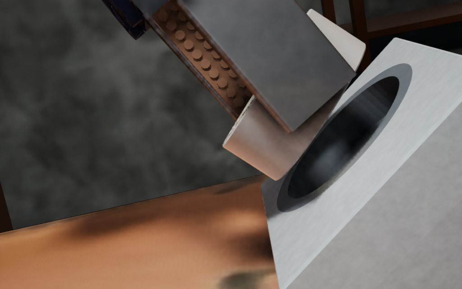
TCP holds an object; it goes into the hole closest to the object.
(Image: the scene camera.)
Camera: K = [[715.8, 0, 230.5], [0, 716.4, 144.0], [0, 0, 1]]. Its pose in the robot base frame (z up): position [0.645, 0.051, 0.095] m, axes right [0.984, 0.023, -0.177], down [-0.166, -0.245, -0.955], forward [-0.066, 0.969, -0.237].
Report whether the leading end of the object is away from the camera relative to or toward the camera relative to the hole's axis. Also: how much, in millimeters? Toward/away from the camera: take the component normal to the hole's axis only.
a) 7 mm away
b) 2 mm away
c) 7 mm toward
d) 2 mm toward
c
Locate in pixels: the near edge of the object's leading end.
[326, 120]
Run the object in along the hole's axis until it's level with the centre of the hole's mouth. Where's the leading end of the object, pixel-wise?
[348, 137]
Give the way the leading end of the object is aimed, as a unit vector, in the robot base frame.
[0.74, -0.08, -0.67]
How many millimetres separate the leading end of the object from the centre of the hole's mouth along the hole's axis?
11 mm
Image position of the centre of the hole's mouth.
[341, 136]
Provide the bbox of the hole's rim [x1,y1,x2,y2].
[287, 76, 398, 198]
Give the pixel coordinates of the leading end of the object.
[319, 112]
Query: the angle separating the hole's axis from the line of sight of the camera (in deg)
76°
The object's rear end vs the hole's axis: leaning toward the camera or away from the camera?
away
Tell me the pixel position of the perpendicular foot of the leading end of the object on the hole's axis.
[313, 112]
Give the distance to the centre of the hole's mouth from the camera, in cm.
21.3 cm
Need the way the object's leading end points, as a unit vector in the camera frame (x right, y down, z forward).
[0.84, 0.54, 0.03]
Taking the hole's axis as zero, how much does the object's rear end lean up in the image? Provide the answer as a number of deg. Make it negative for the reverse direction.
-8
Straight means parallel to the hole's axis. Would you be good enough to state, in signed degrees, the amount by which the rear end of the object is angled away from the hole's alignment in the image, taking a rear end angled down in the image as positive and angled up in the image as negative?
+8°
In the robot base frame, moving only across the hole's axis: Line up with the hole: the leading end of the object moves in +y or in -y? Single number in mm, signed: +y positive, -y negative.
7
